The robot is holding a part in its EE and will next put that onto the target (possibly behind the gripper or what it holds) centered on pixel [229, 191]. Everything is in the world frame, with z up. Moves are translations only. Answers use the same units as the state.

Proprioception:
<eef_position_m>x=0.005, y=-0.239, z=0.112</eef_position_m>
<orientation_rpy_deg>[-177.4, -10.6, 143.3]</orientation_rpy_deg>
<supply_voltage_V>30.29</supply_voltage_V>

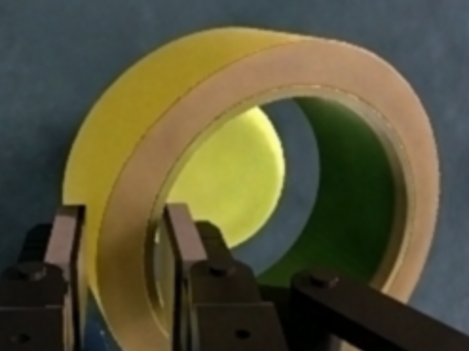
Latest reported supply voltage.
30.29 V

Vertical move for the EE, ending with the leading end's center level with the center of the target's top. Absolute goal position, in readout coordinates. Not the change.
x=0.005, y=-0.239, z=0.108

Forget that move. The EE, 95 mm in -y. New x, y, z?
x=0.005, y=-0.334, z=0.112
